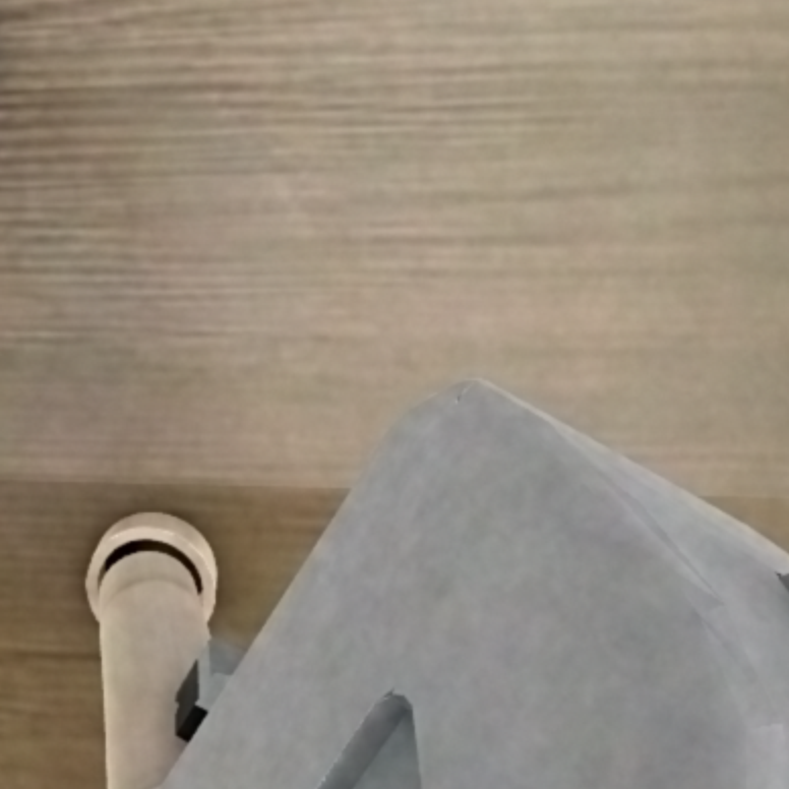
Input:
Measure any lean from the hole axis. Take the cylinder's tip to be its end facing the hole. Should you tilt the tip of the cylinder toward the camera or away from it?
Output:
away

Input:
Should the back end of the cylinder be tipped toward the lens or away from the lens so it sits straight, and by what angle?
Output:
Toward the lens, 2.3°

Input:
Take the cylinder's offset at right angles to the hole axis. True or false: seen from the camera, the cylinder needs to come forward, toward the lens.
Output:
False

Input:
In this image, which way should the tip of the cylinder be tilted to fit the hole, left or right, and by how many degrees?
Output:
Right, 12.2 degrees

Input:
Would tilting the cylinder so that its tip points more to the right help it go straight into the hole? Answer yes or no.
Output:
yes

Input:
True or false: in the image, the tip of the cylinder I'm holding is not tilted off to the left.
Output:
False
